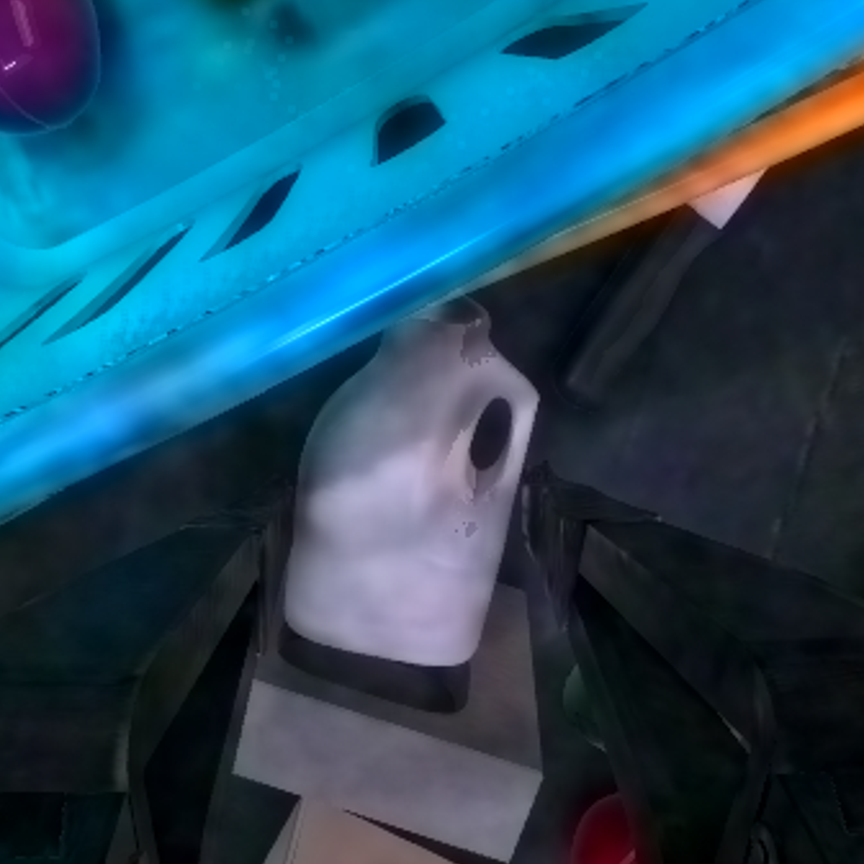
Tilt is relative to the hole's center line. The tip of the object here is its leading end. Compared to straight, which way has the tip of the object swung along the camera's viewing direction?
Away from the camera

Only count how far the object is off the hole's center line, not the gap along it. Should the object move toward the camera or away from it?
away

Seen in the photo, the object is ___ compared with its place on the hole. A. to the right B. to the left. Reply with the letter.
B

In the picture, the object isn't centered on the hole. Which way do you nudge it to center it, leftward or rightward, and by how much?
Rightward, 1.2 mm

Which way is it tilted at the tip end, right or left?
right
